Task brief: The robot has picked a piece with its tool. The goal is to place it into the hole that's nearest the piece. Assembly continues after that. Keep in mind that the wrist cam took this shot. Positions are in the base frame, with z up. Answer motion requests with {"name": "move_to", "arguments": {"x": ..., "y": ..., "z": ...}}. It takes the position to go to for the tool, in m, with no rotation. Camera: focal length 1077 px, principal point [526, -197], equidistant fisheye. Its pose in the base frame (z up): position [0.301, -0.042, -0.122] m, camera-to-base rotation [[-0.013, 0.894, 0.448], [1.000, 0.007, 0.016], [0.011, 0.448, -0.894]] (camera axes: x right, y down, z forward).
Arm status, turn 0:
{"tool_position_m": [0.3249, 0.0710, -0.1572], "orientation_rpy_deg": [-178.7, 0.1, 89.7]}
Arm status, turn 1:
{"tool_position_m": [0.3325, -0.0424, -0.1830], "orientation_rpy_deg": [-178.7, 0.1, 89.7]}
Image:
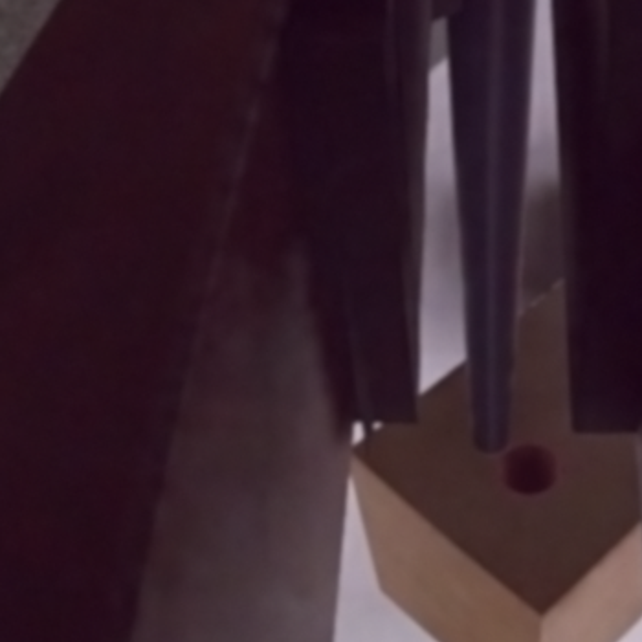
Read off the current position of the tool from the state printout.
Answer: [0.3325, -0.0424, -0.1830]
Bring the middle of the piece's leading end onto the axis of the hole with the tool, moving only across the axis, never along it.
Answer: {"name": "move_to", "arguments": {"x": 0.3325, "y": -0.0379, "z": -0.1865}}
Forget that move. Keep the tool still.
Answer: {"name": "move_to", "arguments": {"x": 0.3325, "y": -0.0424, "z": -0.1830}}
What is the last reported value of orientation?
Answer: [-178.7, 0.1, 89.7]
